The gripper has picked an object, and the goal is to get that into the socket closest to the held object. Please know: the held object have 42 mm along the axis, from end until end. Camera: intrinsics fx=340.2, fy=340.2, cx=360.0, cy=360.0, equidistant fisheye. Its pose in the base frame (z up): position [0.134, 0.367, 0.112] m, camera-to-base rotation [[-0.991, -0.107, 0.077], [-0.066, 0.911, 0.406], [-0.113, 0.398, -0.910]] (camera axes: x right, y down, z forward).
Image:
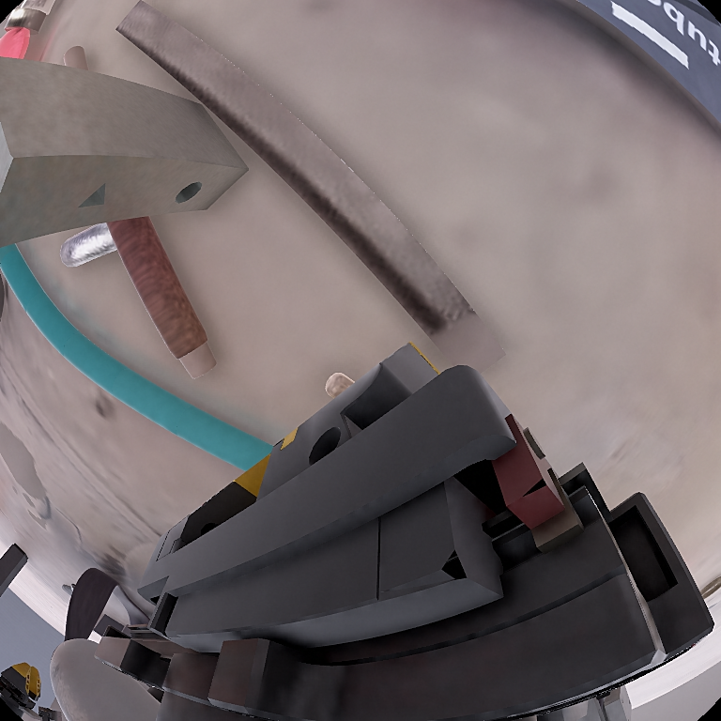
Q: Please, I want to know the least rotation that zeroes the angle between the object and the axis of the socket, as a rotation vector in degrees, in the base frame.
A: [17, 13, -9]

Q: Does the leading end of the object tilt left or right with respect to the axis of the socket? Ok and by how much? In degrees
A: Left, 17 degrees

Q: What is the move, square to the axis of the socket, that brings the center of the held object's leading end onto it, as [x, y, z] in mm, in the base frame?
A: [0.7, 0.5, 2.4]

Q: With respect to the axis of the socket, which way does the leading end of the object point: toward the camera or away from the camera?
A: Toward

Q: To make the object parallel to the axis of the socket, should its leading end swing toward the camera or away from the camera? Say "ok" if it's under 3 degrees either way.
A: Away

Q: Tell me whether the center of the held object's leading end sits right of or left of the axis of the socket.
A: Right

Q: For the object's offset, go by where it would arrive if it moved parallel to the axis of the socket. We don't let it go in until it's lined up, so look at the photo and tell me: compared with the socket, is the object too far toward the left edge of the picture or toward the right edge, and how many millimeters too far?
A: Toward the right edge, 2 mm

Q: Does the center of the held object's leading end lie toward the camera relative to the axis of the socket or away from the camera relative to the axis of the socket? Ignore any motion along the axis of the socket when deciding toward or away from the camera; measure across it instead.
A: Away

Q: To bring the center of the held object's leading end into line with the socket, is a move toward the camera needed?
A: Yes
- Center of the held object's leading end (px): [332, 381]
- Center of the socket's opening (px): [188, 192]
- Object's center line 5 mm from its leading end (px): [343, 389]
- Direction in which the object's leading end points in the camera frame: [-0.68, -0.50, -0.54]
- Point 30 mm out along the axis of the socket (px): [242, 270]
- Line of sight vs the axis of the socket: 66 degrees
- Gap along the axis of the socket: 73 mm
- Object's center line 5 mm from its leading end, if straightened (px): [341, 394]
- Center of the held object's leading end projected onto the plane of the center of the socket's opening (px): [194, 191]
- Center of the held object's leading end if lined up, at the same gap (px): [328, 386]
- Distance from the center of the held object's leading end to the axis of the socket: 3 mm
